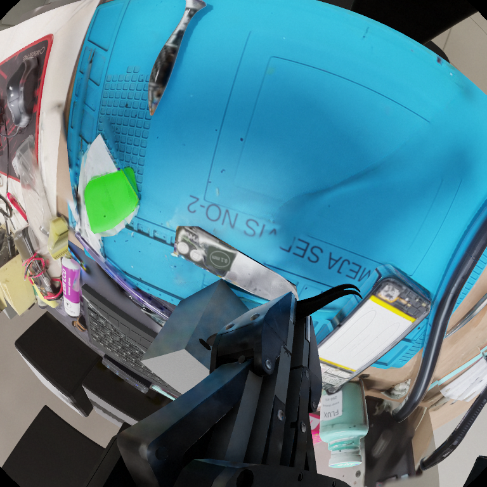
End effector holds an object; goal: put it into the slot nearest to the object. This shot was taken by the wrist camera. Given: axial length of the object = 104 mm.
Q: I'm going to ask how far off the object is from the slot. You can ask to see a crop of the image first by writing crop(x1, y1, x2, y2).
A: crop(150, 300, 250, 400)
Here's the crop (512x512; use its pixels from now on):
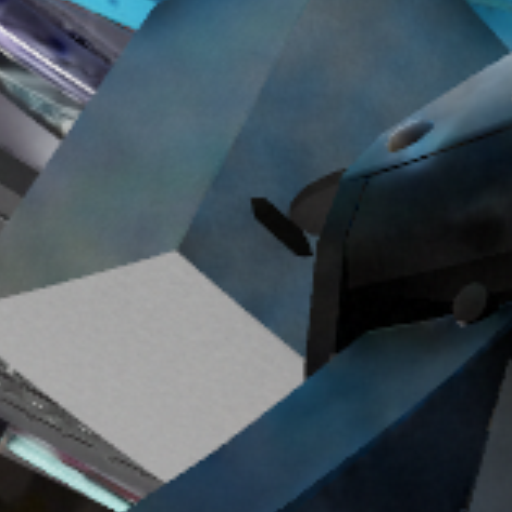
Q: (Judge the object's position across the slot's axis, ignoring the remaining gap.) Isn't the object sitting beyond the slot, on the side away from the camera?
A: Yes
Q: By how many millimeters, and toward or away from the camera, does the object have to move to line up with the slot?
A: 2 mm toward the camera.
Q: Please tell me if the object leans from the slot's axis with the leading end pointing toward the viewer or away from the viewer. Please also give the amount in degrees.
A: 0°
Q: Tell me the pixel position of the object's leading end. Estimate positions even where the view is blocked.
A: [300, 220]
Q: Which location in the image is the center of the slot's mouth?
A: [281, 227]
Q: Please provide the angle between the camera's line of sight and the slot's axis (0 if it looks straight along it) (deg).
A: 45°
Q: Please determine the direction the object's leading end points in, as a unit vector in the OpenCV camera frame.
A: [-0.77, 0.47, 0.43]
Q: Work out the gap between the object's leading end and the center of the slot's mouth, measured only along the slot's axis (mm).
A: 2 mm
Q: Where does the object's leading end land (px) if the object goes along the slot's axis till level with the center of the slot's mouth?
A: [289, 223]
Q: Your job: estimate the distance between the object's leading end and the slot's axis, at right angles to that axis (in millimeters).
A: 2 mm
